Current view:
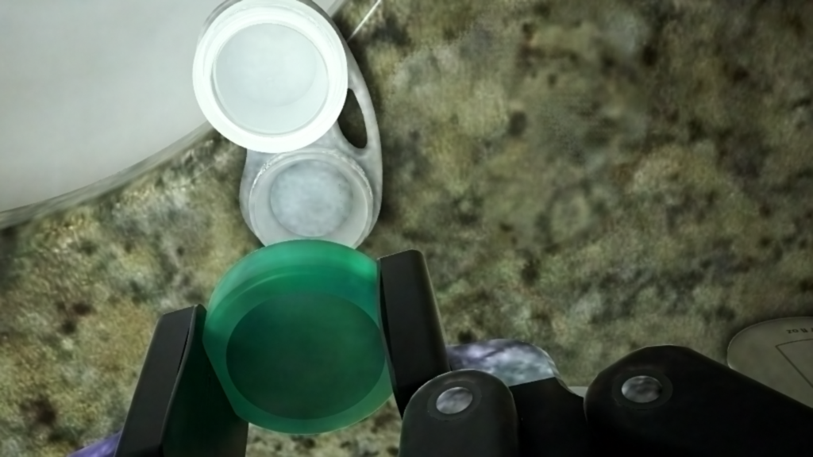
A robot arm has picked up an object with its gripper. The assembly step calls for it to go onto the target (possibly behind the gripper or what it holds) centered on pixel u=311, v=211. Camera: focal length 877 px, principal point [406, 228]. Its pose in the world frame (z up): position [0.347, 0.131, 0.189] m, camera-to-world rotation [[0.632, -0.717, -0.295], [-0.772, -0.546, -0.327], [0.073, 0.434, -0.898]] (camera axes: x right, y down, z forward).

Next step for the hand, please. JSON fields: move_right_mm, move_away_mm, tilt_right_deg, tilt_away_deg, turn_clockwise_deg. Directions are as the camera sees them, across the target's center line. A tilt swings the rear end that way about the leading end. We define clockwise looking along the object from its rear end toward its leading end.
{"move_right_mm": -0.2, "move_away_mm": 6.4, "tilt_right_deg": -2, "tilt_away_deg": -3, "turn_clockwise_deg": 0}
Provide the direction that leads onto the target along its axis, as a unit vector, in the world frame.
[0.00, 0.00, -1.00]
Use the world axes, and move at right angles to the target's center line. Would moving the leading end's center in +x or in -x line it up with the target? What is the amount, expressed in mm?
-x, 5.4 mm
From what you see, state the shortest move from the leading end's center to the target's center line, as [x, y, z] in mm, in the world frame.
[-5.4, -3.3, 0.0]
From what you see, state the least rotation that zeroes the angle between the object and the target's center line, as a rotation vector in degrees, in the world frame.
[-3, 1, 0]
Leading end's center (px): [306, 323]
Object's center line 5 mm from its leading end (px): [306, 341]
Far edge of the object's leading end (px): [301, 400]
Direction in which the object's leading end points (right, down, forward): [-0.10, -0.48, 0.87]
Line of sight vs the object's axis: 35°
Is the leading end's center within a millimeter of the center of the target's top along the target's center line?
No
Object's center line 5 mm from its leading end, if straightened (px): [305, 340]
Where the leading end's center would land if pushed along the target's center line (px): [313, 185]
